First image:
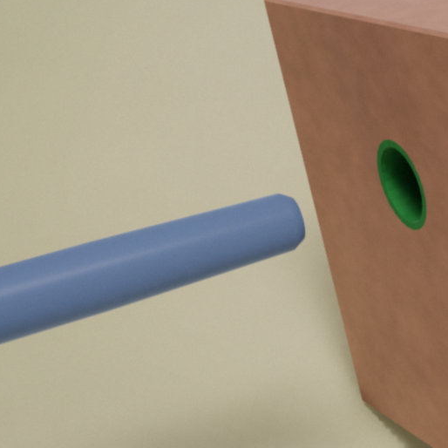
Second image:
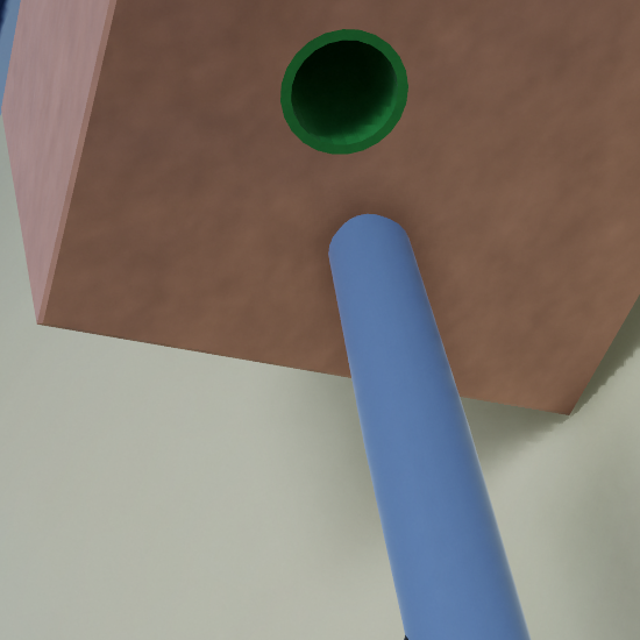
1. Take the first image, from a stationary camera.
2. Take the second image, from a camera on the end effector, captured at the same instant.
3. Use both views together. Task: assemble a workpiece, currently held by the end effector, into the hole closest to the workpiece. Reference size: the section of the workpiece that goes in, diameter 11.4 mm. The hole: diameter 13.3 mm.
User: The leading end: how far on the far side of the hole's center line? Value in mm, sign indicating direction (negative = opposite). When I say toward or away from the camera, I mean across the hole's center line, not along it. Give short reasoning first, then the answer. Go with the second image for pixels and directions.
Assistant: The second image: leading end at x=367, y=240, hole at x=345, y=94
The first image: leading end at x=296, y=218, hole at x=401, y=184
Let g be the gap along the axis, d the offset away from the second image's camera, and s the offset to the right in the second image
s ≈ -4.4 mm
In the second image it looks 15.6 mm out along the axis: 0.52 g + 0.85 d + 0.02 s = 15.6
In the first image it looks 18.5 mm out along the axis: 0.92 g + 0.37 d - 0.14 s = 18.5
Solving: g = 15.9 mm, d = 8.7 mm
So: 8.7
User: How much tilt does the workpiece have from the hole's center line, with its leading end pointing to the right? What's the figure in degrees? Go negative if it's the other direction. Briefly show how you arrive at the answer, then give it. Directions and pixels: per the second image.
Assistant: Leading end at x=367, y=240
50 mm back along its center line: x=446, y=554
If it were straight, that would be at x=484, y=532
The difference has a component of 44.0 px to the left
At about 9.84 px/mm, that's 44.0 / 9.84 = 4.5 mm
Its rear end leans asin(4.5 / 50) = 5° that way, so its leading end points to the right
So: 5
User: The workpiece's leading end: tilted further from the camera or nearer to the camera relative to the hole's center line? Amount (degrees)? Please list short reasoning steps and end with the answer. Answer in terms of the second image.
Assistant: If it were straight, the workpiece would be seen about 37° from end-on
It's seen about 38° from end-on
Its rear end leans 38 - 37 = 1° further from the camera, so its leading end points nearer to the camera
So: Nearer, 1°
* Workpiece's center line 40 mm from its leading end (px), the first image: x=63, y=286
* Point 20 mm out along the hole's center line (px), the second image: x=385, y=187
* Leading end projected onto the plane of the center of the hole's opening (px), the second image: x=337, y=166
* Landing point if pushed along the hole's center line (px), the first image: x=378, y=187
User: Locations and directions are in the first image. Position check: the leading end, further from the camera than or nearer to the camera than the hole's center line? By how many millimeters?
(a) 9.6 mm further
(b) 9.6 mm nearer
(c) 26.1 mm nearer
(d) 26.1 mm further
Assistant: a
